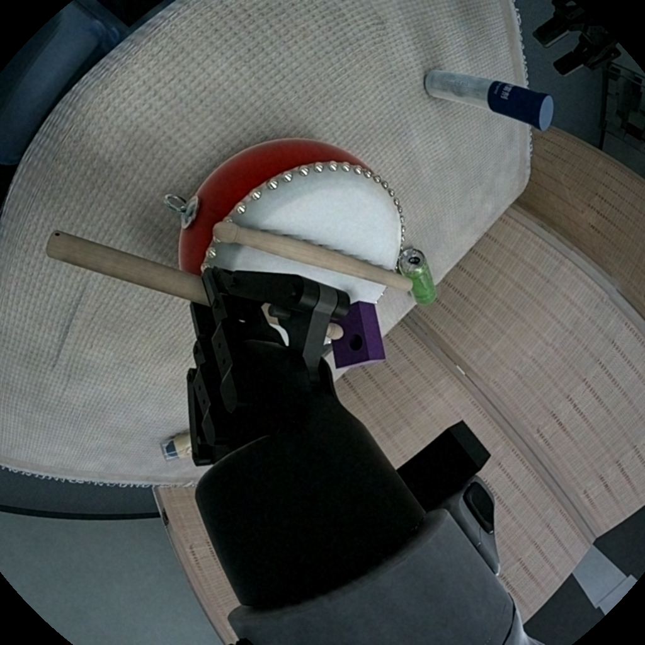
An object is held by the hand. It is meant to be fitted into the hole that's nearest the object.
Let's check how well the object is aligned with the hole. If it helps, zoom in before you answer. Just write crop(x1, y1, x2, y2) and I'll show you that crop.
crop(310, 270, 410, 370)
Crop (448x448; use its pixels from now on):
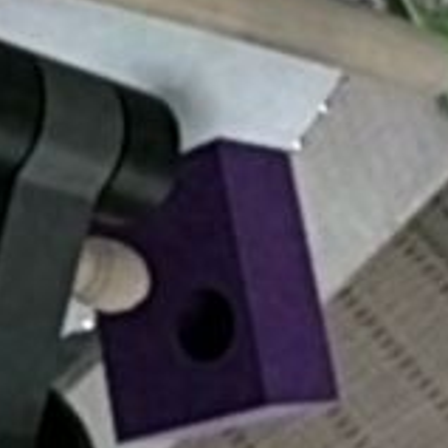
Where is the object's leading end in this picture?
(140, 286)
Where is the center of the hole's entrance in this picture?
(204, 324)
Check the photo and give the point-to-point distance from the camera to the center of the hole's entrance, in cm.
26.3 cm
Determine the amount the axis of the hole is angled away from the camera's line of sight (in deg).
39.0°
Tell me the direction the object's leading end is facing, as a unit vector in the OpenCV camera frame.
[0.76, 0.24, 0.61]
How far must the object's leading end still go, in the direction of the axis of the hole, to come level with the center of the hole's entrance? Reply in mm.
19 mm
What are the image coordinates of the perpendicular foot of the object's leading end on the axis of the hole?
(143, 324)
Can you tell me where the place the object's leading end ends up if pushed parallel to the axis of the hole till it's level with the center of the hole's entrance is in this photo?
(201, 288)
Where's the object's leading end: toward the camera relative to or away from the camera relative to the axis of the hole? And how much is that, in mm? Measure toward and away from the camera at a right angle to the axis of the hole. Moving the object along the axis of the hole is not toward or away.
away, 1 mm
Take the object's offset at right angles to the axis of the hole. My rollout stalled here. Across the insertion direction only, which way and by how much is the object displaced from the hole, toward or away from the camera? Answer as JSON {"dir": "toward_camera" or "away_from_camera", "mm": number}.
{"dir": "away_from_camera", "mm": 1}
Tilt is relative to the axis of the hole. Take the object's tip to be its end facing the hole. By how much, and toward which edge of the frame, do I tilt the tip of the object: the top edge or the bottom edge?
10.7° toward the top edge
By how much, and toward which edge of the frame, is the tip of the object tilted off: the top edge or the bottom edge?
10.7° toward the bottom edge
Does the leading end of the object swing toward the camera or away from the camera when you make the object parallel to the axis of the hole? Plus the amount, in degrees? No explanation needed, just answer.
away, 5.2°
